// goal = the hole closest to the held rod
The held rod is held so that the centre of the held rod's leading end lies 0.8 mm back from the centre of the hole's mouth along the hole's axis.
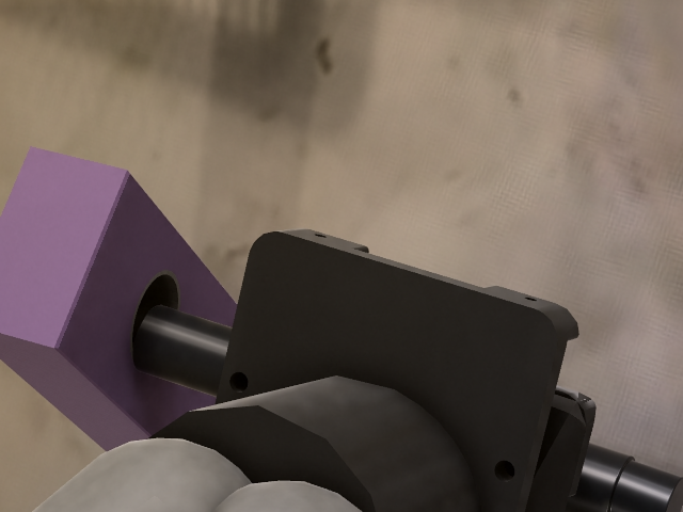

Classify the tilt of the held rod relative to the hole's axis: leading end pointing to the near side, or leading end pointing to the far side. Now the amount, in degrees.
1 degree to the far side

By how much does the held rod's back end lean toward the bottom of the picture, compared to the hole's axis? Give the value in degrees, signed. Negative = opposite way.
3

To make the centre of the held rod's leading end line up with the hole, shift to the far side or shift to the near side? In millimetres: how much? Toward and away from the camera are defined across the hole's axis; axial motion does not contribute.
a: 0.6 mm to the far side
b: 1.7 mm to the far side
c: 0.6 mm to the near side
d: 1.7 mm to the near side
b

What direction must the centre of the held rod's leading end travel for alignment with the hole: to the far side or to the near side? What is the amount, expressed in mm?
1.7 mm to the far side

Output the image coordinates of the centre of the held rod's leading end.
[150, 338]

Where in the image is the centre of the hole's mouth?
[155, 320]

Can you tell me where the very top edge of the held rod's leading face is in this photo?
[161, 304]

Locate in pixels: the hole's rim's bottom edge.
[143, 365]

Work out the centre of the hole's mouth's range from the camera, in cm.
55.8 cm

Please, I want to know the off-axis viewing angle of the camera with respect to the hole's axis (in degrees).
65

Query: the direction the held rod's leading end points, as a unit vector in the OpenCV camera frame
[-0.89, -0.27, 0.37]

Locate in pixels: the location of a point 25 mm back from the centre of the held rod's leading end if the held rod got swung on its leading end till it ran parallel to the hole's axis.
[240, 362]

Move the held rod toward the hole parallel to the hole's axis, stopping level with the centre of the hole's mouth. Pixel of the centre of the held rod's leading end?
[147, 337]

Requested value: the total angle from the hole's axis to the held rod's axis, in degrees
3
